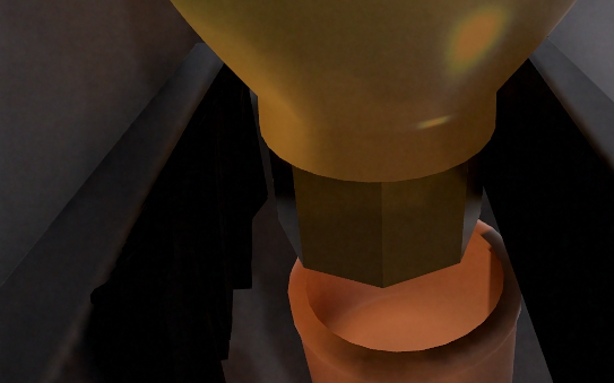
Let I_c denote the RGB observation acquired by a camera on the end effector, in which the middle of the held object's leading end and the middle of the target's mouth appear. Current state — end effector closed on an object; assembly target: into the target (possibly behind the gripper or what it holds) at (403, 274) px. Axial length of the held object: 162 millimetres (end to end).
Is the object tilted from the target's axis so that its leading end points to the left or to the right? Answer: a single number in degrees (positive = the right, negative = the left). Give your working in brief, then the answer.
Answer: Leading end at [379, 217]
20 mm back along its center line: [377, 75]
If it were straight, that would be at [363, 75]
The difference has a component of 13.4 px to the right
At about 9.13 px/mm, that's 13.4 / 9.13 = 1.5 mm
Its rear end leans asin(1.5 / 20) = 4° that way, so its leading end points to the left
Answer: -4

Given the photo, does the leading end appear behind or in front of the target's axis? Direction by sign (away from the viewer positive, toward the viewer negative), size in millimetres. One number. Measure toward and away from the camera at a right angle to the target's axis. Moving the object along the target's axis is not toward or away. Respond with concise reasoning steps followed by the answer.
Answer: Leading end at [379, 217], target at [403, 274]
Gap along the axis ≈ 8.7 mm
Pushed straight in, it lands at [384, 267]
Its miss has a component of 8.7 px away from the viewer
Scale that way ≈ 5.1 px/mm
Offset = 8.7 / 5.1 = 1.7 mm
Answer: 1.7
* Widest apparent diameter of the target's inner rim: 197 px
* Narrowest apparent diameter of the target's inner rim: 136 px
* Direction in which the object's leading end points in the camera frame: [0.03, 0.80, 0.61]
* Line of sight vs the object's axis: 51 degrees
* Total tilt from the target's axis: 4 degrees
